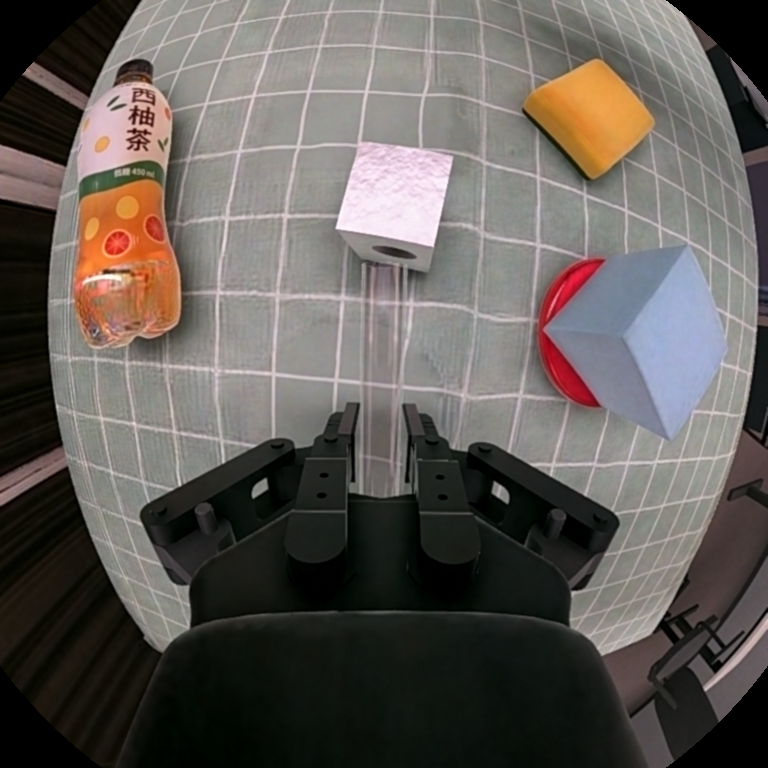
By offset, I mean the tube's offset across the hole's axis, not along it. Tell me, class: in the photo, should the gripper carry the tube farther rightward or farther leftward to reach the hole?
It should carry it farther rightward.

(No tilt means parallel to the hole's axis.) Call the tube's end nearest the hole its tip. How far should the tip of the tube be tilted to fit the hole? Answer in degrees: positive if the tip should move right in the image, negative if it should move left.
+11°

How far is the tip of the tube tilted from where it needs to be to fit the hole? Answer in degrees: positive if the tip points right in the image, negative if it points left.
-11°
